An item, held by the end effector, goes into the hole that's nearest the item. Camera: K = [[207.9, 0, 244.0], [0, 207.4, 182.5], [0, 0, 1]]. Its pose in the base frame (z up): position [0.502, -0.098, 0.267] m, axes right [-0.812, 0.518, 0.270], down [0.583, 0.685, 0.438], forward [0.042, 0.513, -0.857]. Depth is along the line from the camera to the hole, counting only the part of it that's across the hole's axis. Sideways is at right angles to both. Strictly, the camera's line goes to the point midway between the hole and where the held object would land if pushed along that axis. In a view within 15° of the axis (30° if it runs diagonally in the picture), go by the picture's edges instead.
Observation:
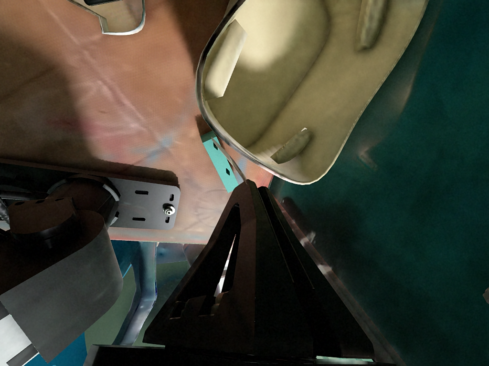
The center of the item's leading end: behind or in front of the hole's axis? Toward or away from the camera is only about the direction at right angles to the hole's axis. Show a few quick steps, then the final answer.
Leading end at [212, 139], hole at [215, 145]
Gap along the axis ≈ 4.1 mm
Pushed straight in, it lands at [212, 138]
Its miss has a component of 8.3 px toward the viewer
Scale that way ≈ 0.85 px/mm
Offset = 8.3 / 0.85 = 9.8 mm
=> in front

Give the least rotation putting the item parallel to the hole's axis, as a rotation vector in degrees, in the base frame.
[-3, 3, 0]

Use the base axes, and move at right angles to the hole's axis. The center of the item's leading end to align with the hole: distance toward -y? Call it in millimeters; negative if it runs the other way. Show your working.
Move to the right ≈ -0.5 mm, along [-0.99, 0.15, 0.00]
Move away from the viewer ≈ 9.7 mm, along [0.15, 0.99, 0.00]
y: -0.5 × 0.15 + 9.7 × 0.99 = 9.5 mm
=> -9.5

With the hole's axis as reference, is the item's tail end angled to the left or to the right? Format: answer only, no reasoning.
right

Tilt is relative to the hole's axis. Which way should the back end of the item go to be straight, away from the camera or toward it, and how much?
Away from the camera, 4 degrees.

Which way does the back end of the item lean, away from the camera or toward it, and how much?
Toward the camera, 4 degrees.

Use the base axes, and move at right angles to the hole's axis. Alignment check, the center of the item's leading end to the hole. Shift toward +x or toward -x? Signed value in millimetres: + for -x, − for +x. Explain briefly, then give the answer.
Move to the right ≈ -0.5 mm, along [-0.99, 0.15, 0.00]
Move away from the viewer ≈ 9.7 mm, along [0.15, 0.99, 0.00]
x: -0.5 × -0.99 + 9.7 × 0.15 = 1.9 mm
=> -1.9

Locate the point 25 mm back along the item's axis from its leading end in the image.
[216, 143]

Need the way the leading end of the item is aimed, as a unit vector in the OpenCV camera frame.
[-0.28, -0.37, 0.89]
